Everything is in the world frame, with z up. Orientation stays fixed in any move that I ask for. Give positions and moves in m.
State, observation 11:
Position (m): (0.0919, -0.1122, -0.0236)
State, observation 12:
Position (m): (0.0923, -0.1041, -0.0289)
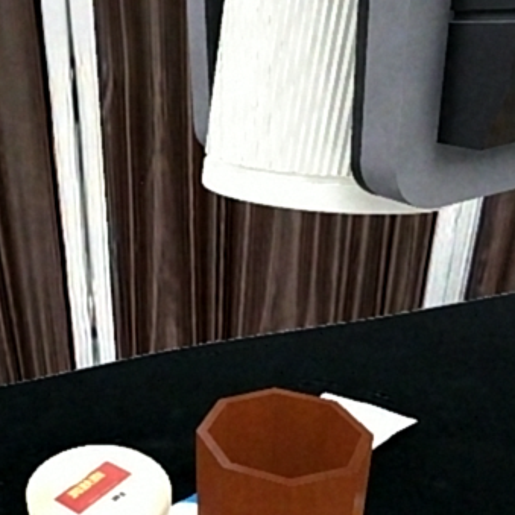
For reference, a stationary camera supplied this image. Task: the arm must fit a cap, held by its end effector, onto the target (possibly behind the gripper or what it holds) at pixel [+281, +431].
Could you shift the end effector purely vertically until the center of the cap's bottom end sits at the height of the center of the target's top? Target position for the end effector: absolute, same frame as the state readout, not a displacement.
(0.0923, -0.1041, -0.0626)
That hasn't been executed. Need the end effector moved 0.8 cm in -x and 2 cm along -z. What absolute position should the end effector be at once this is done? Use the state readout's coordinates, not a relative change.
(0.0843, -0.1041, -0.0489)
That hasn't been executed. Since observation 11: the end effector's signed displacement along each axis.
(0.0004, 0.0081, -0.0053)
